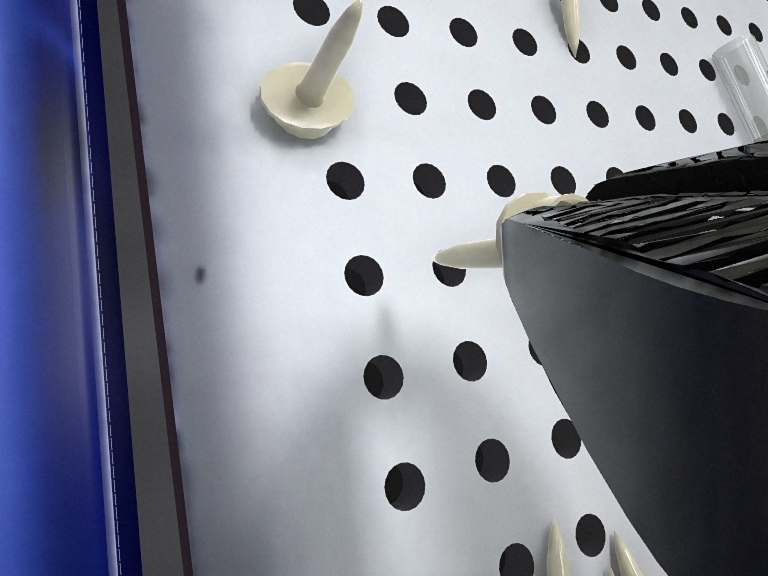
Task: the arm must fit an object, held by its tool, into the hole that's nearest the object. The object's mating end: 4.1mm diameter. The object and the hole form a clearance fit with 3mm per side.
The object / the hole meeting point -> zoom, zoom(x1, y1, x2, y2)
zoom(320, 130, 540, 350)
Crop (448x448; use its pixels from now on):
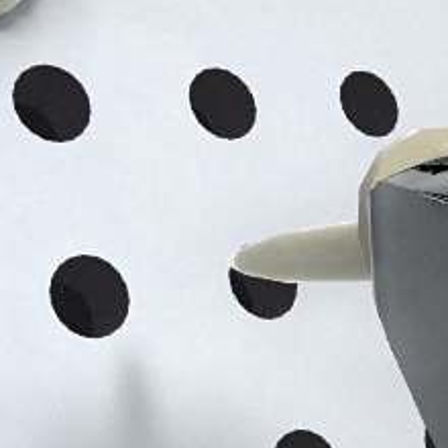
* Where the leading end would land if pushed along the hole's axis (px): [149, 305]
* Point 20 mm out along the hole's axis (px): [167, 242]
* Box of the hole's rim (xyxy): [49, 255, 129, 338]

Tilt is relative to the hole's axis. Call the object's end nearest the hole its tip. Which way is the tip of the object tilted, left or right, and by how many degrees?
Left, 8 degrees

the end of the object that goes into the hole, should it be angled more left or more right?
right
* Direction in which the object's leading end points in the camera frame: [-0.53, 0.00, 0.85]
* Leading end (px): [220, 262]
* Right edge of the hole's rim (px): [129, 301]
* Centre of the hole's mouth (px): [90, 296]
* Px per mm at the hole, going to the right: 7.9
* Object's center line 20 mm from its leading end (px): [353, 252]
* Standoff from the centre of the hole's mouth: 17.3 mm

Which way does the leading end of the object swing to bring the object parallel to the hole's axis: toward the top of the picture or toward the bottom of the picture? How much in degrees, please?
Down, 14 degrees
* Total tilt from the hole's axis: 16 degrees
